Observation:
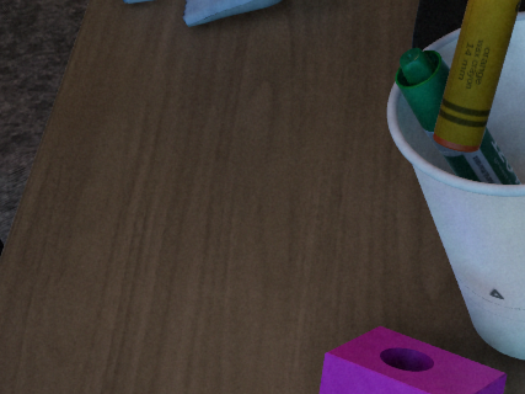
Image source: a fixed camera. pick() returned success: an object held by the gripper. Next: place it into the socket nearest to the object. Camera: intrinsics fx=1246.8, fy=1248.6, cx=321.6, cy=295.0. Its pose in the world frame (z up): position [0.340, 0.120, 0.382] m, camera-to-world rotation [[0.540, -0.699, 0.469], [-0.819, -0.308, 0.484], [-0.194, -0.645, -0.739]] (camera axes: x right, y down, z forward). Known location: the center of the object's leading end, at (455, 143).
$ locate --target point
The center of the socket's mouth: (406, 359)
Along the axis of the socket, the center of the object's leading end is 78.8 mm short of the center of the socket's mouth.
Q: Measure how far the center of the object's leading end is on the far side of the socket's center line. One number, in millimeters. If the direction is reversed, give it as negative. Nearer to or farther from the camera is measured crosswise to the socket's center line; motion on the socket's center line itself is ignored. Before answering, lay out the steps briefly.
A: Leading end at (455, 143), socket at (406, 359)
Gap along the axis ≈ 78.8 mm
Pushed straight in, it lands at (417, 361)
Its miss has a component of 0.6 px towards the camera
Scale that way ≈ 1.15 px/mm
Offset = 0.6 / 1.15 = 0.5 mm
Answer: -0.5

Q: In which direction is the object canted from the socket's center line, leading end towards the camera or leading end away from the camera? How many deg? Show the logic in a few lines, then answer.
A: If it were straight, the object would be seen about 76° from end-on
It's seen about 73° from end-on
Its tail end leans 76 - 73 = 3° towards the camera, so its leading end points away from the camera
Answer: 3 degrees away

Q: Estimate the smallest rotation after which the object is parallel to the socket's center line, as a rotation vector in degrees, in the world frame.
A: [-5, 1, 3]

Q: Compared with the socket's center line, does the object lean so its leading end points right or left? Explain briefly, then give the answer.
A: Leading end at (455, 143)
30 mm back along its center line: (479, 55)
If it were straight, that would be at (471, 52)
The difference has a component of 8.2 px right
At about 3.16 px/mm, that's 8.2 / 3.16 = 2.6 mm
Its tail end leans asin(2.6 / 30) = 5° that way, so its leading end points left
Answer: Left

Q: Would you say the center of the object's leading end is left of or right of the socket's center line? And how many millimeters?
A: 3.7 mm right

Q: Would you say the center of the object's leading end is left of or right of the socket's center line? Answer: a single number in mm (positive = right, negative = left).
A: 3.7

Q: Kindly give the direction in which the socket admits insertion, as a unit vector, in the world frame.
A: [-0.55, 0.00, -0.84]

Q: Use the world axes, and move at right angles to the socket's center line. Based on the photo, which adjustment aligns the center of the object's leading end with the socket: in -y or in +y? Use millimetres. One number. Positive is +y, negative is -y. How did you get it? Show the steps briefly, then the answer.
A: Move right ≈ -3.7 mm, along [0.37, -0.90, -0.24]
Move away from the camera ≈ 0.6 mm, along [0.75, 0.44, -0.49]
y: -3.7 × -0.9 + 0.6 × 0.44 = 3.6 mm
Answer: 3.6
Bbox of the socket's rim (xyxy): [379, 347, 434, 371]
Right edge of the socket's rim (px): (434, 364)
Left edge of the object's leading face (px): (432, 138)
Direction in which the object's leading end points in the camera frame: [-0.21, 0.88, 0.42]
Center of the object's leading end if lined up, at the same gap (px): (444, 141)
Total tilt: 6 degrees
